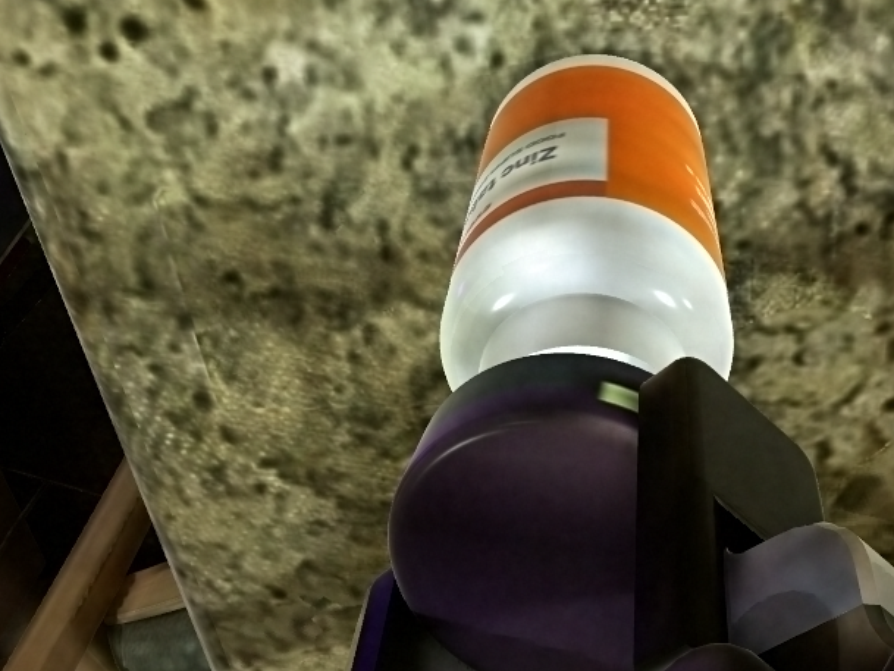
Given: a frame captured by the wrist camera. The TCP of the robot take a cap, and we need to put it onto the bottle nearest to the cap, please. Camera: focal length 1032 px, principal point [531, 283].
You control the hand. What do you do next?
Tilt the cap's rear end 7° to the right and 7° further from the camera, pivoting on its leading end. Move the cap 16.3 mm further from the camera. Then push it straight on.
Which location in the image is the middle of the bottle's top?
[581, 436]
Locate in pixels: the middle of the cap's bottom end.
[577, 496]
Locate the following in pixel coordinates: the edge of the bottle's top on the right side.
[694, 442]
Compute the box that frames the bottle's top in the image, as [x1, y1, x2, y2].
[470, 346, 694, 517]
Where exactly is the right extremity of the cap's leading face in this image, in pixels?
[745, 517]
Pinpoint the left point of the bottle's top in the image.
[468, 430]
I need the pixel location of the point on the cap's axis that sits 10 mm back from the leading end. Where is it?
[564, 550]
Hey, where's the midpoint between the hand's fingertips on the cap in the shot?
[578, 511]
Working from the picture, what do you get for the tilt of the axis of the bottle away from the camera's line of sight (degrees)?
41°
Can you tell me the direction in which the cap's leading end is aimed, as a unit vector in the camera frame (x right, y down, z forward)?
[0.18, -0.42, 0.89]
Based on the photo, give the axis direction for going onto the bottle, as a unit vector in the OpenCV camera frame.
[0.07, -0.53, 0.84]
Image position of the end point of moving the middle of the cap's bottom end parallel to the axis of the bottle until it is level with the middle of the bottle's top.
[584, 349]
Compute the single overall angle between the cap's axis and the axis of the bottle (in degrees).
10°
